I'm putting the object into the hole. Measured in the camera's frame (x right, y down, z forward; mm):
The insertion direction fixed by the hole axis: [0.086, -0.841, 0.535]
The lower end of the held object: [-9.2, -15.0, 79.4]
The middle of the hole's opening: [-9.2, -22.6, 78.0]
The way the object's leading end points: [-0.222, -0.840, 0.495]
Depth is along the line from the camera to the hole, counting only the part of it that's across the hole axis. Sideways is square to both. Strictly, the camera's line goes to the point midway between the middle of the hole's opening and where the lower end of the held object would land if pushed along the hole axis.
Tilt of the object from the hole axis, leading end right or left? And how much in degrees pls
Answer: left, 18°
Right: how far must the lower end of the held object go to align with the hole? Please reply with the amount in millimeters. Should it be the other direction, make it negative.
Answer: -1.7
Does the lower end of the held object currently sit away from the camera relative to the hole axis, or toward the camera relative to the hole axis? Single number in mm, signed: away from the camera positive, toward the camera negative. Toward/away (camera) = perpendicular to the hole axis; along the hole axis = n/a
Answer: 5.0
